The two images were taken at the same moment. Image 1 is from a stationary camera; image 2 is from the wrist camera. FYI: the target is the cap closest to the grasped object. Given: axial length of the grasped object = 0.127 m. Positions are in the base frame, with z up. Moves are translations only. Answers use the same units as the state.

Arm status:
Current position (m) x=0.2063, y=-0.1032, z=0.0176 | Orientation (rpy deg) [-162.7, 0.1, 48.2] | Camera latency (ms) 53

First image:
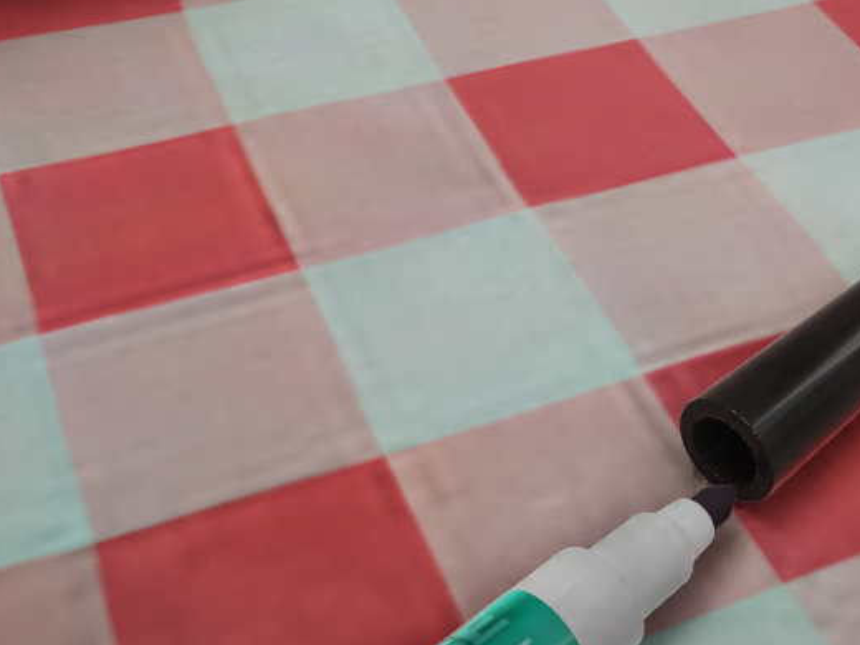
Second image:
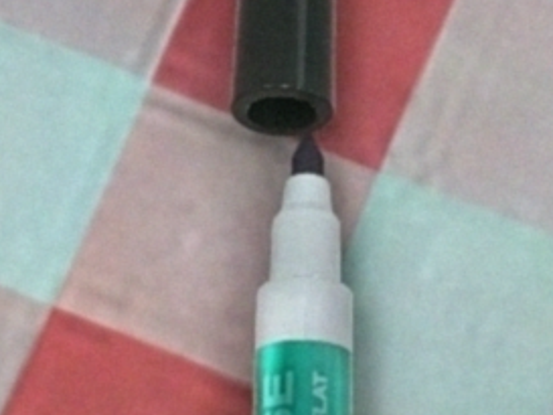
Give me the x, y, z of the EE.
x=0.2063, y=-0.1032, z=0.0176
